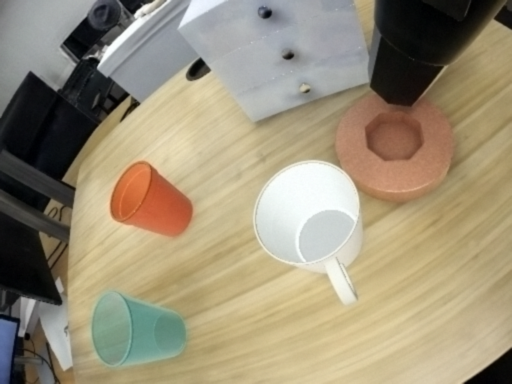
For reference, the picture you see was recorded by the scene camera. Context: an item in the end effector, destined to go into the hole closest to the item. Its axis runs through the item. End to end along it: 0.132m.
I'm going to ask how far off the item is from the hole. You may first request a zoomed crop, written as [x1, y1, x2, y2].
[262, 0, 512, 250]
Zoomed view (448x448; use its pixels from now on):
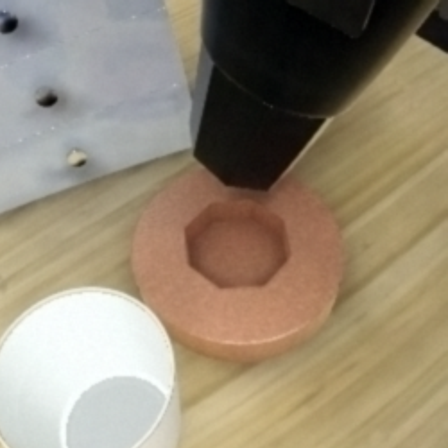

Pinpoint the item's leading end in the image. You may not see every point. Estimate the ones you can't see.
(239, 145)

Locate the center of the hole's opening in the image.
(236, 241)

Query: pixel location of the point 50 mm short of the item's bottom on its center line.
(272, 75)

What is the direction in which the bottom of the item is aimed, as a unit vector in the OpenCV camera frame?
[0.17, 0.21, 0.96]

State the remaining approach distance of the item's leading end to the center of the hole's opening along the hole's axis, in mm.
44.5 mm

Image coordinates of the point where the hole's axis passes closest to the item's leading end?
(231, 182)

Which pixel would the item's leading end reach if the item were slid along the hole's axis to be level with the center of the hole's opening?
(245, 205)

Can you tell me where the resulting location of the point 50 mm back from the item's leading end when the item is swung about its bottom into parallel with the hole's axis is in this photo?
(227, 58)

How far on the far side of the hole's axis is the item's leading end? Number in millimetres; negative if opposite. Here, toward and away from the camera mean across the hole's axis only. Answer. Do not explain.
+24.2

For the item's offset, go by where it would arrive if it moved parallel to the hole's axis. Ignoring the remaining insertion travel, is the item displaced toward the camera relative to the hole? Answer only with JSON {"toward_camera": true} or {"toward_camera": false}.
{"toward_camera": false}

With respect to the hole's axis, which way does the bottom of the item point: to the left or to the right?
Left

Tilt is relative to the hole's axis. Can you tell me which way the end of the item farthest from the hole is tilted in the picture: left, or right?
Right

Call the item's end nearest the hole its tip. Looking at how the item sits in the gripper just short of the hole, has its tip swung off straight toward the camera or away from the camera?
Its tip has swung 11° away from the camera.
